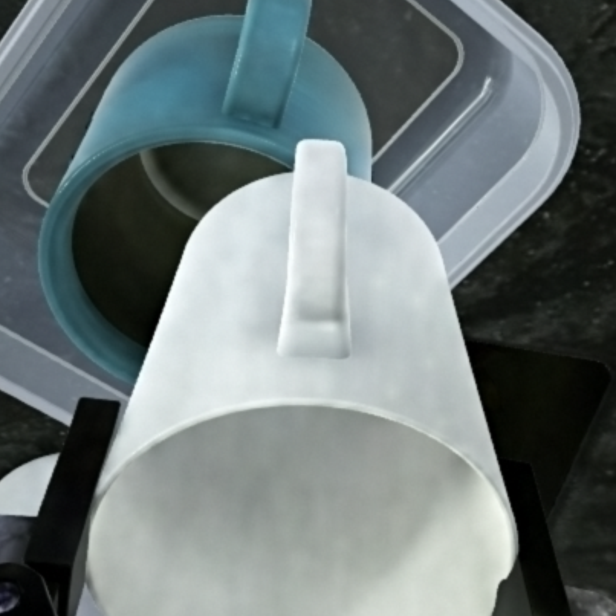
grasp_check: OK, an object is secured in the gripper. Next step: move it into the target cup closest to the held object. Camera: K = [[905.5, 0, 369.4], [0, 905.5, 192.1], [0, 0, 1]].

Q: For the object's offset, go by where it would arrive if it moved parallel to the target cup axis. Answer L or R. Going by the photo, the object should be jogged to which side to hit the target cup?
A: L
